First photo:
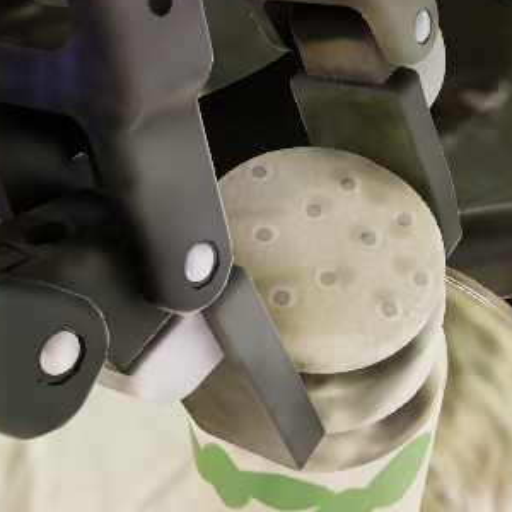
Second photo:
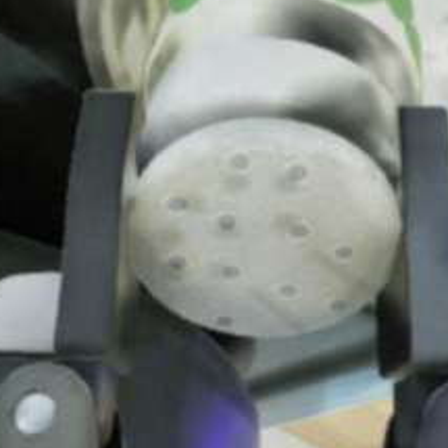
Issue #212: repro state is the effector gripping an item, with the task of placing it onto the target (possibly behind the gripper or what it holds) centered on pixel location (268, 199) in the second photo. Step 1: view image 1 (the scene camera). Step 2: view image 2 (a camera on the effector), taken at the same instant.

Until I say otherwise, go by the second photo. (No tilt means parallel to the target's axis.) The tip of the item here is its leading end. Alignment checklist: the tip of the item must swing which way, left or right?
right
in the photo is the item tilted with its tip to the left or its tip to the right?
left
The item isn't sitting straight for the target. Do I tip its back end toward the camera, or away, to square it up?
Away
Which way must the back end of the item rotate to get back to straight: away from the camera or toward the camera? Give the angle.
Away from the camera, 11.6°
